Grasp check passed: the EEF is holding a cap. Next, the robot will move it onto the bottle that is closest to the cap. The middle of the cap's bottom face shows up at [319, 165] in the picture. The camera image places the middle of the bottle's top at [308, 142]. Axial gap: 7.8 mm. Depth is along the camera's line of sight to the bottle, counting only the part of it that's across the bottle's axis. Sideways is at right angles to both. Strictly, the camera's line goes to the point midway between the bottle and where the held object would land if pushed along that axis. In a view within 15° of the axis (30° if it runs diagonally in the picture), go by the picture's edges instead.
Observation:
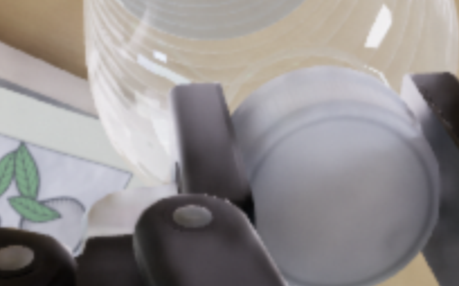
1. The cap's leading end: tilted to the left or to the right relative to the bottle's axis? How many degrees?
0.6° left
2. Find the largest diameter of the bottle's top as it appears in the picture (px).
198
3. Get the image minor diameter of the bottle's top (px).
178
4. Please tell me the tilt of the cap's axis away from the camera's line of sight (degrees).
26.5
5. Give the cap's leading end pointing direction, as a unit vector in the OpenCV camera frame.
[-0.05, -0.31, 0.95]
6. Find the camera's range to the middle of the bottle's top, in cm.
17.5 cm
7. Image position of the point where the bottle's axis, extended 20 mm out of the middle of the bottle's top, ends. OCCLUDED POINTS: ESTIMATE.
[336, 208]
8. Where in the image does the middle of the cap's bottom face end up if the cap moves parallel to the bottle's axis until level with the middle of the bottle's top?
[308, 141]
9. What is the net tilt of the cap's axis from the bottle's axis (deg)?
1.0
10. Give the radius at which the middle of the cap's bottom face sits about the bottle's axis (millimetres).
0.1
